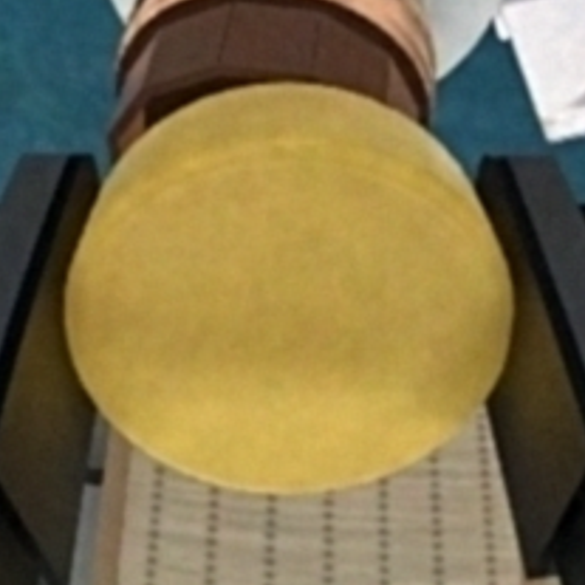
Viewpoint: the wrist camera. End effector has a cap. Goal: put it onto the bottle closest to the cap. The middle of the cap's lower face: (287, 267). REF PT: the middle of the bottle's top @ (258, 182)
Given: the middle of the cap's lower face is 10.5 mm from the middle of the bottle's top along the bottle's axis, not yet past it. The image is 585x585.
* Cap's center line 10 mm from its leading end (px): (289, 327)
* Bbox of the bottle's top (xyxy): [106, 66, 415, 267]
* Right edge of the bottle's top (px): (412, 204)
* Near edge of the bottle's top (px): (272, 68)
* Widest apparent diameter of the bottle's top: 312 px
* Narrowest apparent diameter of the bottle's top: 197 px
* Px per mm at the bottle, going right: 9.1
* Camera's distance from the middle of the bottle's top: 8.6 cm
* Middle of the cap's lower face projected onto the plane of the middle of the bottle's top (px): (297, 186)

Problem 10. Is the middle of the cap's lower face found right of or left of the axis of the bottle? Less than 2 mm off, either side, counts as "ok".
Right

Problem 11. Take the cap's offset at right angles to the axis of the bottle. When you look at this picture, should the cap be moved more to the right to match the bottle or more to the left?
left

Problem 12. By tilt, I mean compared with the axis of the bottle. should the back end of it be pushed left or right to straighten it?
left

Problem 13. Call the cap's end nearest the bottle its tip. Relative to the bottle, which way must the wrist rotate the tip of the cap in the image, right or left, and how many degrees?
Right, 4 degrees

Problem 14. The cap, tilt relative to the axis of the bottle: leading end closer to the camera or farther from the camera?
Farther

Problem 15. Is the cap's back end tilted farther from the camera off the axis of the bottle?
No
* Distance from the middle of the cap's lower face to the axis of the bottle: 4.3 mm
